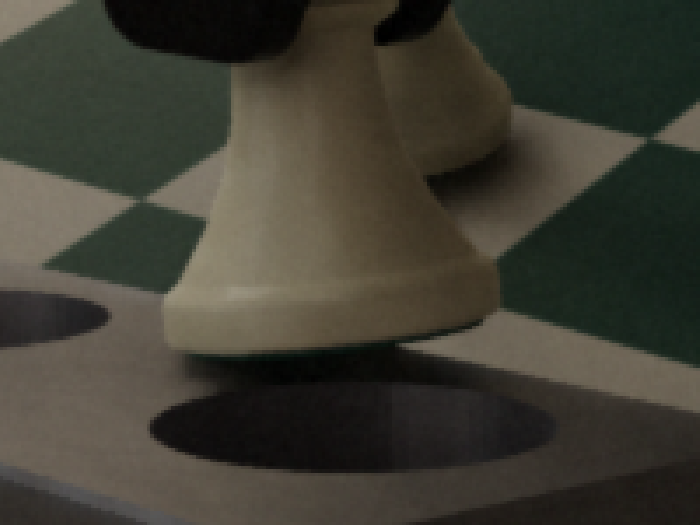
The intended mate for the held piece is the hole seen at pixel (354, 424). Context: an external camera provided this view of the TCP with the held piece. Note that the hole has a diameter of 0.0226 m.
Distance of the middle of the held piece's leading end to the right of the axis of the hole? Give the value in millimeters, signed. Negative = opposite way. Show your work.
Leading end at (336, 335), hole at (354, 424)
Gap along the axis ≈ 1.7 mm
Pushed straight in, it lands at (336, 363)
Its miss has a component of 18.2 px left
Scale that way ≈ 17.23 px/mm
Offset = 18.2 / 17.23 = 1.1 mm
Answer: -1.1

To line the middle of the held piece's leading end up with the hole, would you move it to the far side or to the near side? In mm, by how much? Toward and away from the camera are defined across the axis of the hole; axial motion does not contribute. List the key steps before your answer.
Leading end at (336, 335), hole at (354, 424)
Gap along the axis ≈ 1.7 mm
Pushed straight in, it lands at (336, 363)
Its miss has a component of 61.2 px to the far side
Scale that way ≈ 3.63 px/mm
Offset = 61.2 / 3.63 = 16.9 mm
Answer: Near side, 16.9 mm

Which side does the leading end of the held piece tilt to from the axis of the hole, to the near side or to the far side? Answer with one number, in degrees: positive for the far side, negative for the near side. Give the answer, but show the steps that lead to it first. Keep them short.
If it were straight, the held piece would be seen about 79° from end-on
It's seen about 83° from end-on
Its tail end leans 83 - 79 = 4° to the far side, so its leading end points to the near side
Answer: -4

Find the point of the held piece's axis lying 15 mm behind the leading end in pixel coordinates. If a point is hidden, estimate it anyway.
(307, 89)

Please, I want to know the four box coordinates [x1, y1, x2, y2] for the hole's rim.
[150, 381, 559, 472]

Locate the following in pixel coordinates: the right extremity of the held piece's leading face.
(503, 316)

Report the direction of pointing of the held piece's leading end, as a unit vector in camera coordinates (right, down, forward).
[0.11, 0.99, 0.11]

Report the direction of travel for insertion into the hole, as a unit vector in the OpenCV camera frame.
[0.00, 0.98, 0.19]

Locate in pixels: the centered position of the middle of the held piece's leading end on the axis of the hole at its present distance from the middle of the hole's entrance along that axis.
(354, 394)
